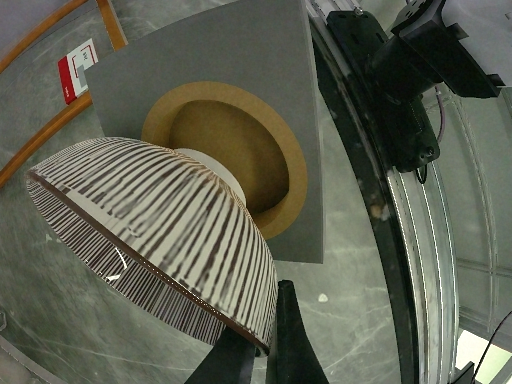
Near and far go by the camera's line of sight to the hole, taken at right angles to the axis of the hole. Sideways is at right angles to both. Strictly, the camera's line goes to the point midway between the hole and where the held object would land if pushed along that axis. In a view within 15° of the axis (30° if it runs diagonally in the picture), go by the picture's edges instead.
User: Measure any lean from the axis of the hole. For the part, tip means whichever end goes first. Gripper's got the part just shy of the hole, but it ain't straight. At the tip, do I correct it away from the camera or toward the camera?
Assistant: Away
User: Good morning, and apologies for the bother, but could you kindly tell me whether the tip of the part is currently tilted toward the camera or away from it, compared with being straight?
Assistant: Toward
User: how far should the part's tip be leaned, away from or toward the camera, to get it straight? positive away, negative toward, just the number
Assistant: +10°
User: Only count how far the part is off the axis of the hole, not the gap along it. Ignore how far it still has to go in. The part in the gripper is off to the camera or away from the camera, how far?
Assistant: Away from the camera, 7.6 mm.
